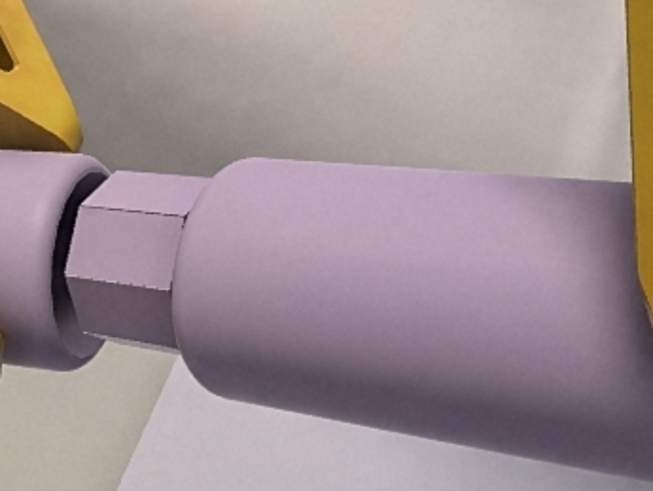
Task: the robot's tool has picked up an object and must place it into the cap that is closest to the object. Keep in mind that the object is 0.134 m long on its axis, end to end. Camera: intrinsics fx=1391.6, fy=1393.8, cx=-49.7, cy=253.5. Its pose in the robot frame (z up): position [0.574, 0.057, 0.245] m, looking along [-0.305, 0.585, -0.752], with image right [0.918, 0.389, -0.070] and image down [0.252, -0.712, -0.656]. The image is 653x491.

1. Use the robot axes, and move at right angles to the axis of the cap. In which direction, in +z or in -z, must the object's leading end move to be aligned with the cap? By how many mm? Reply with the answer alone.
-z, 2.0 mm

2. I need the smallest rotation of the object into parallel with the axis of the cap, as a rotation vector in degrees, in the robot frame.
[-2, 8, 10]

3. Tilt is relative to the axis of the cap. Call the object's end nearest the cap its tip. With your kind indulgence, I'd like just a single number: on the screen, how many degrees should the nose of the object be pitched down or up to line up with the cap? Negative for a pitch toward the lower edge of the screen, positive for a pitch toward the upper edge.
-2°

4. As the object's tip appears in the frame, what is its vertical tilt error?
Tip tilted up

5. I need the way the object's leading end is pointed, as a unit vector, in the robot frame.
[-0.91, 0.17, -0.38]

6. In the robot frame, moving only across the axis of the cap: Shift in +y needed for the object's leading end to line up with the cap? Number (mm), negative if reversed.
0.7

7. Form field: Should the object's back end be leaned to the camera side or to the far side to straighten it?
The back end should be leaned 13° to the far side.

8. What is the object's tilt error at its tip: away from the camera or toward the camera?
The tip is off by 13° away from the camera.

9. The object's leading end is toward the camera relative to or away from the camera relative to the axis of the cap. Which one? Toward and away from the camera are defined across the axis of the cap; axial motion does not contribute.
Toward

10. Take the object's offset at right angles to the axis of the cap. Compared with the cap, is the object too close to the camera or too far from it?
Too close

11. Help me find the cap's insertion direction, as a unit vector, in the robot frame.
[-0.97, 0.00, -0.25]

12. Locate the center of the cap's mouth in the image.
[90, 264]

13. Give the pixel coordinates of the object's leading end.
[118, 258]

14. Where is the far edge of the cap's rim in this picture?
[124, 267]

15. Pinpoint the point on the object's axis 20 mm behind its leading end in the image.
[309, 282]

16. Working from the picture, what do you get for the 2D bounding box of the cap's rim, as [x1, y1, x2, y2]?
[50, 171, 125, 358]

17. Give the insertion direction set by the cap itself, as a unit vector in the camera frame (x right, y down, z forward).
[-0.87, -0.08, 0.48]

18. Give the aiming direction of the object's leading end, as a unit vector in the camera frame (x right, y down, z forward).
[-0.74, -0.10, 0.66]

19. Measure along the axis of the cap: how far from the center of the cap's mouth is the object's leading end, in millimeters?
3.7 mm

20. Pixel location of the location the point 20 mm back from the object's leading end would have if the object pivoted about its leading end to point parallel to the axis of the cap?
[327, 276]

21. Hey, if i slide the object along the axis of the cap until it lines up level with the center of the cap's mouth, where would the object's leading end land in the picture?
[82, 255]
